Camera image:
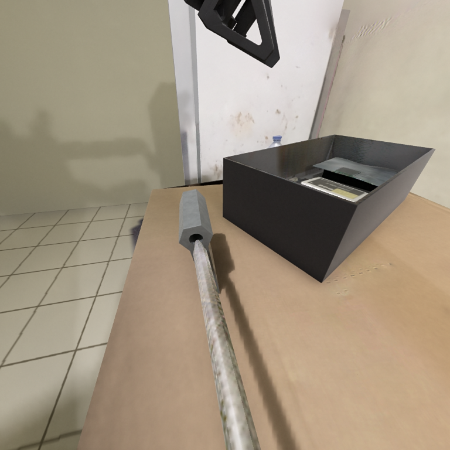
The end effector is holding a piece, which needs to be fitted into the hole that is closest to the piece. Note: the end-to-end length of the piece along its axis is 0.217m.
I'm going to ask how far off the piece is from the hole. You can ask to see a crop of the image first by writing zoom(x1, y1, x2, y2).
zoom(150, 210, 250, 310)
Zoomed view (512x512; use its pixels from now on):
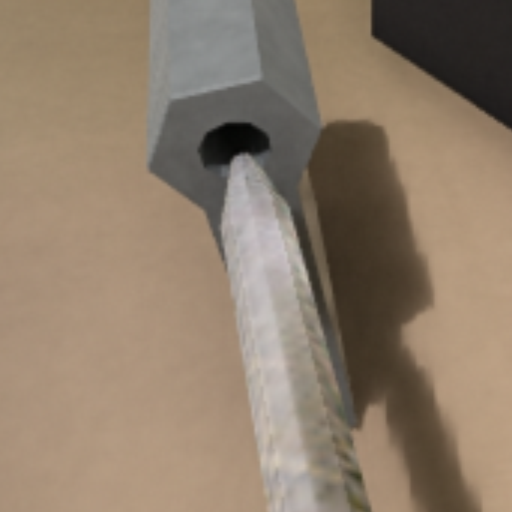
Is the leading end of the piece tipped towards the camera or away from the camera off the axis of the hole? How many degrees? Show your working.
Leading end at (243,163)
20 mm back along its center line: (281,329)
If it were straight, that would be at (262,351)
The difference has a component of 17.4 px towards the camera
At about 10.01 px/mm, that's 17.4 / 10.01 = 1.7 mm
Its rear end leans asin(1.7 / 20) = 5° that way, so its leading end points away from the camera
Answer: Away, 5°
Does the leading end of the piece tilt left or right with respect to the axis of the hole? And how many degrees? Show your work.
Leading end at (243,163)
20 mm back along its center line: (281,329)
If it were straight, that would be at (262,351)
The difference has a component of 20.2 px right
At about 15.07 px/mm, that's 20.2 / 15.07 = 1.3 mm
Its rear end leans asin(1.3 / 20) = 4° that way, so its leading end points left
Answer: Left, 4°
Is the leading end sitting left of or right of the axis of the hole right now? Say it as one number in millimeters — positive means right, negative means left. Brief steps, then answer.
Leading end at (243,163), hole at (235,150)
Gap along the axis ≈ 1.7 mm
Pushed straight in, it lands at (242,151)
Its miss has a component of 6.7 px right
Scale that way ≈ 11.84 px/mm
Offset = 6.7 / 11.84 = 0.6 mm
Answer: 0.6
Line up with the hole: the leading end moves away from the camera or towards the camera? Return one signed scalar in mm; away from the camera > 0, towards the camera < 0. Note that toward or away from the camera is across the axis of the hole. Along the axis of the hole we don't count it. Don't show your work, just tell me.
-0.1
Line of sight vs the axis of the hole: 38°
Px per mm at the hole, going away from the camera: 9.2
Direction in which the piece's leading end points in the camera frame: [-0.25, -0.48, 0.84]
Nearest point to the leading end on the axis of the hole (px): (236,163)
